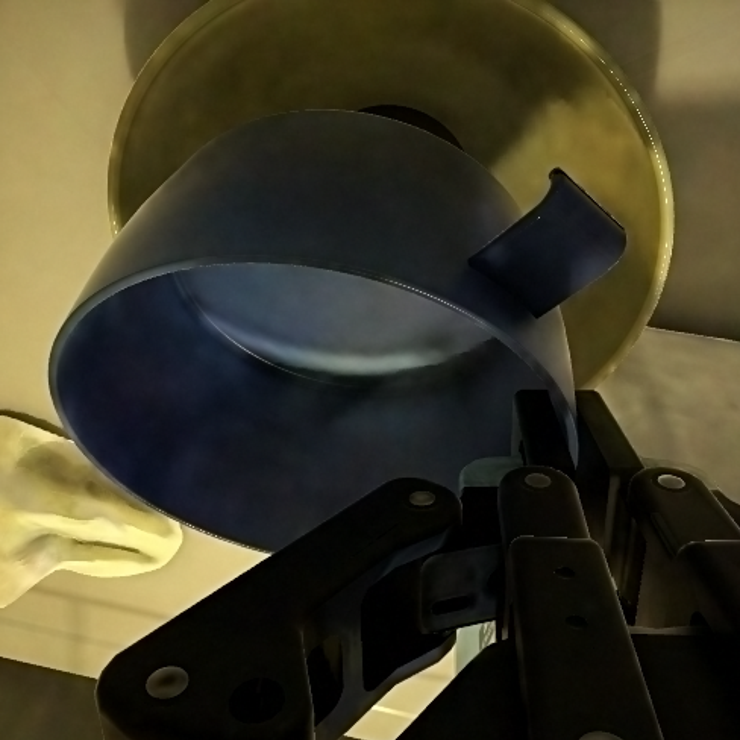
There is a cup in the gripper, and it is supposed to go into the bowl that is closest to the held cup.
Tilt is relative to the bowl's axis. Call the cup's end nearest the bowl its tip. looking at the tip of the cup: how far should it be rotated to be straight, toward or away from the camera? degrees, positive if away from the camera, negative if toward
+10°
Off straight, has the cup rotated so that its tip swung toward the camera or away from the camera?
Toward the camera
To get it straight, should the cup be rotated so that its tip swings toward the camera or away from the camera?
Away from the camera
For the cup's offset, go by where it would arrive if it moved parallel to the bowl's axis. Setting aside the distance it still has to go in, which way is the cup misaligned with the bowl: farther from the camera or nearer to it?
Nearer
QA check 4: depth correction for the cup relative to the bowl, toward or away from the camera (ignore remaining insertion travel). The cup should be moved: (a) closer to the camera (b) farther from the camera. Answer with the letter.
b
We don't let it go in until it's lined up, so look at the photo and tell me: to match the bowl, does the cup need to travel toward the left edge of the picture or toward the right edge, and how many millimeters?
Toward the right edge, 7.3 mm
